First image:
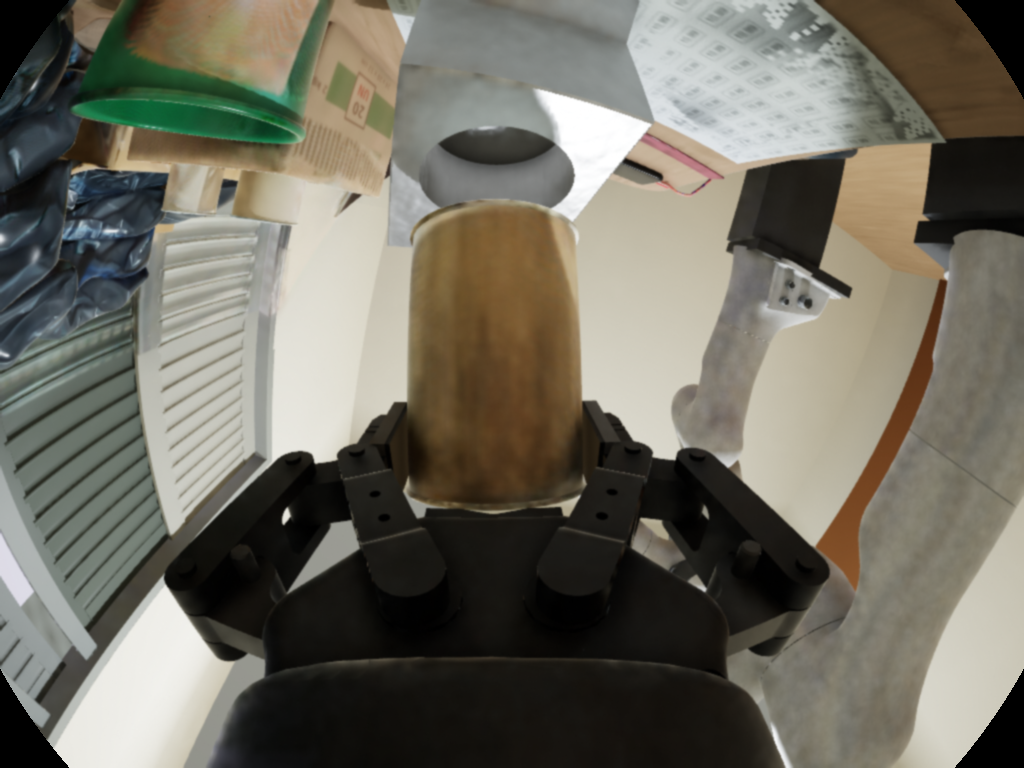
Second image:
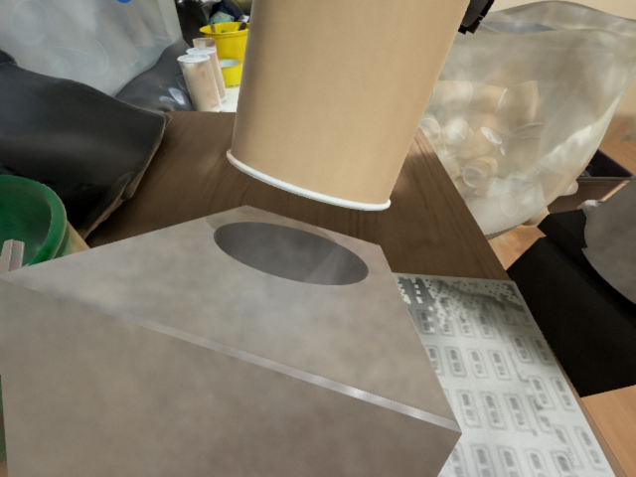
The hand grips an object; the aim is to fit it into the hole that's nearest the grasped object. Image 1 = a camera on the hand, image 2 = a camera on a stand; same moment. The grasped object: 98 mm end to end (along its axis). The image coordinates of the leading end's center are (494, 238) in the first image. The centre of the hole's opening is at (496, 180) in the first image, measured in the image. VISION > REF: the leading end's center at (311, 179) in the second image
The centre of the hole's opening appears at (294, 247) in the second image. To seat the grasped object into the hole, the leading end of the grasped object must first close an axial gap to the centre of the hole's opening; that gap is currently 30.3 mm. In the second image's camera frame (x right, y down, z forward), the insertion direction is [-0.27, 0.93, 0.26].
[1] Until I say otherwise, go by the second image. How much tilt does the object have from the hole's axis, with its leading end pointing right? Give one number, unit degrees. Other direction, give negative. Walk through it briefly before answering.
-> Leading end at (311, 179)
50 mm back along its center line: (354, 34)
If it were straight, that would be at (348, 41)
The difference has a component of 4.2 px right
At about 2.91 px/mm, that's 4.2 / 2.91 = 1.4 mm
Its rear end leans asin(1.4 / 50) = 2° that way, so its leading end points left
So: -2

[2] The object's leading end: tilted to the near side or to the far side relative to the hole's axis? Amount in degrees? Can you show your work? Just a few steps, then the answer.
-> Leading end at (311, 179)
50 mm back along its center line: (354, 34)
If it were straight, that would be at (348, 41)
The difference has a component of 9.4 px to the near side
At about 1.46 px/mm, that's 9.4 / 1.46 = 6.4 mm
Its rear end leans asin(6.4 / 50) = 7° that way, so its leading end points to the far side
So: far side, 7°
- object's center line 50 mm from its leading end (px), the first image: (496, 362)
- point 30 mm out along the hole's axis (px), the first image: (496, 237)
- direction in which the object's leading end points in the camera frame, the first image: [-0.02, -1.00, 0.06]
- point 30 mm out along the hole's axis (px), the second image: (312, 180)
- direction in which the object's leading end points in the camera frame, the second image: [-0.30, 0.88, 0.38]
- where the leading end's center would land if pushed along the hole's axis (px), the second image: (293, 247)
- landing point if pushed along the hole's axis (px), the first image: (494, 180)

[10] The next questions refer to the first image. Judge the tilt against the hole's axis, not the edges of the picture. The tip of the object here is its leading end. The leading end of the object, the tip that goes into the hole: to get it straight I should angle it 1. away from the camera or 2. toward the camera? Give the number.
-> 1
